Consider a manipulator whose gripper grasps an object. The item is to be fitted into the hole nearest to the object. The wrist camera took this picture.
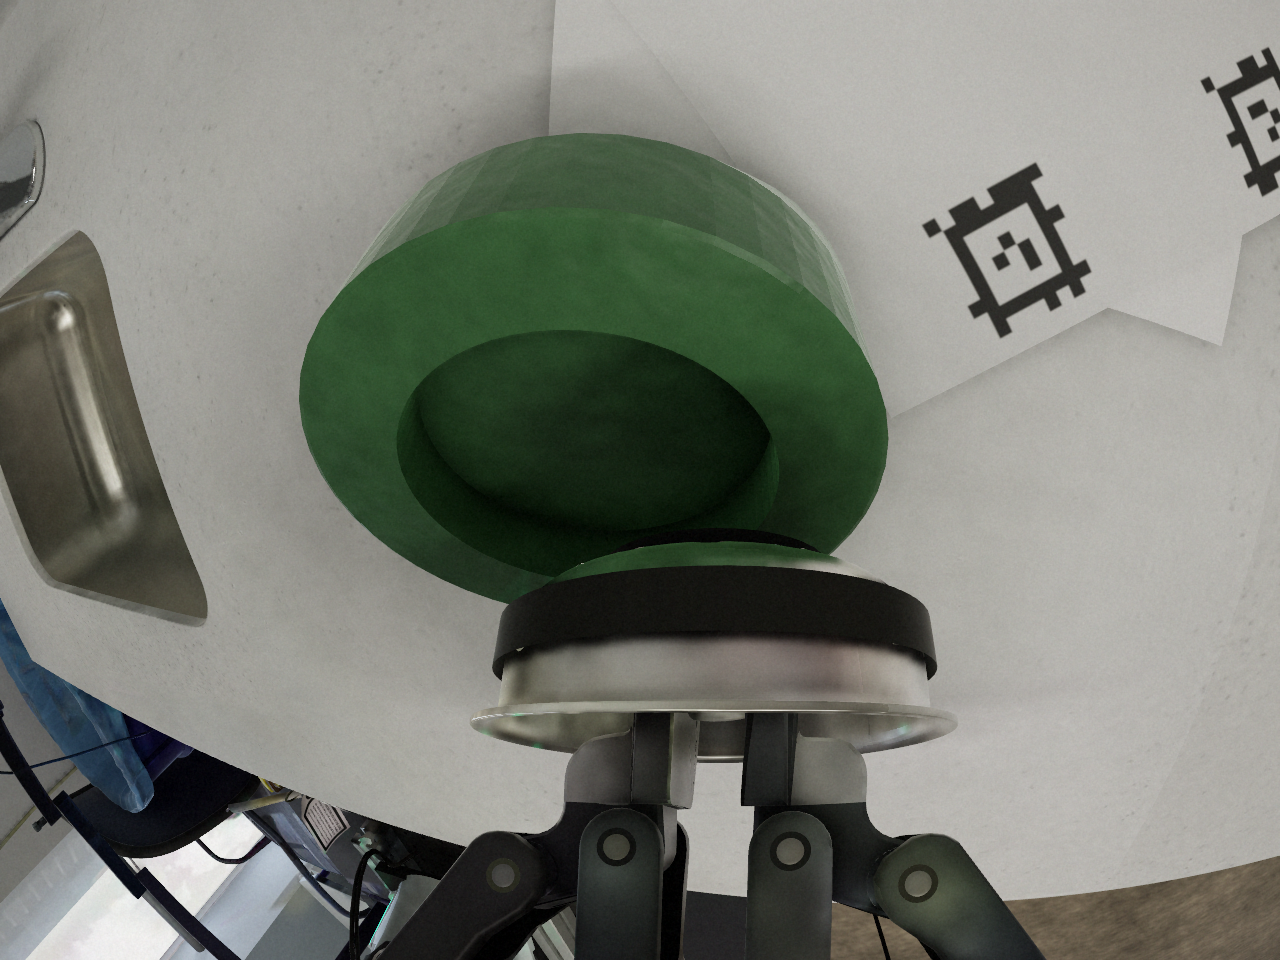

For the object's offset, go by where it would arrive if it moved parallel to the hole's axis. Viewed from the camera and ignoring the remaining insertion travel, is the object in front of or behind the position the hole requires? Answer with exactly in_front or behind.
behind
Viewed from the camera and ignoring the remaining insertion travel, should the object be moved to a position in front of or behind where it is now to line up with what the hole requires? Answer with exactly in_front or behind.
in_front
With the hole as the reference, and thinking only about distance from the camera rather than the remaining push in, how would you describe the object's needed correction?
Closer to the camera
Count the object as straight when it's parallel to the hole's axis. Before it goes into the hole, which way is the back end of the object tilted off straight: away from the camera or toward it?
The back end is tilted 10.3° away from the camera.
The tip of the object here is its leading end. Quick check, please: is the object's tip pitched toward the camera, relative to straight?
Yes
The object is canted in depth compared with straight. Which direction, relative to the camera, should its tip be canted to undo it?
Away from the camera
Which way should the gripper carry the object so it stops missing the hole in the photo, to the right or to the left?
It should carry it to the left.
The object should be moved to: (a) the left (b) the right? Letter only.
a
